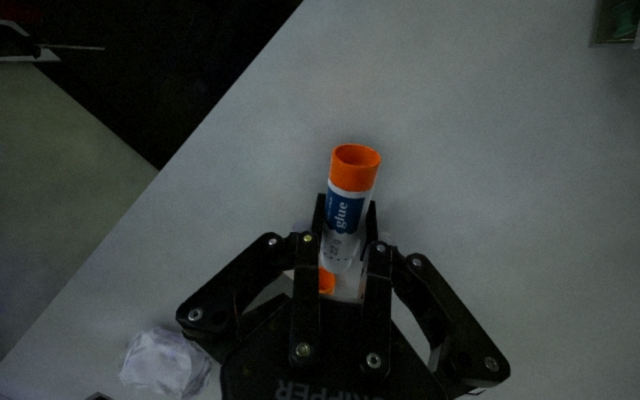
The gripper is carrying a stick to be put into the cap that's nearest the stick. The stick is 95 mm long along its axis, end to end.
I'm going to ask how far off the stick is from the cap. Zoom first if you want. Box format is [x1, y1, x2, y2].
[240, 190, 420, 370]
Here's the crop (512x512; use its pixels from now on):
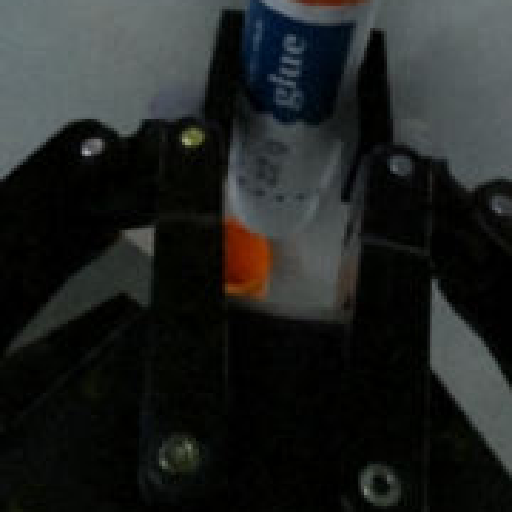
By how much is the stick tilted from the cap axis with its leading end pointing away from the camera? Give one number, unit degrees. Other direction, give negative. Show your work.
If it were straight, the stick would be seen about 46° from end-on
It's seen about 38° from end-on
Its back end leans 46 - 38 = 8° toward the camera, so its leading end points away from the camera
Answer: 8
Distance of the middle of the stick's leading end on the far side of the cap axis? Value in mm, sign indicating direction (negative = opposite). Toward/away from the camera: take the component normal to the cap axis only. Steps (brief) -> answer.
Leading end at (270, 205), cap at (227, 251)
Gap along the axis ≈ 24.9 mm
Pushed straight in, it lands at (259, 267)
Its miss has a component of 9.1 px toward the camera
Scale that way ≈ 2.62 px/mm
Offset = 9.1 / 2.62 = 3.5 mm
Answer: -3.5
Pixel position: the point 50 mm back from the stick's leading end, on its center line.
(297, 72)
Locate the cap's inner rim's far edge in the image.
(233, 222)
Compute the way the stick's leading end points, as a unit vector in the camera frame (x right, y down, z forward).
[-0.09, 0.78, 0.62]
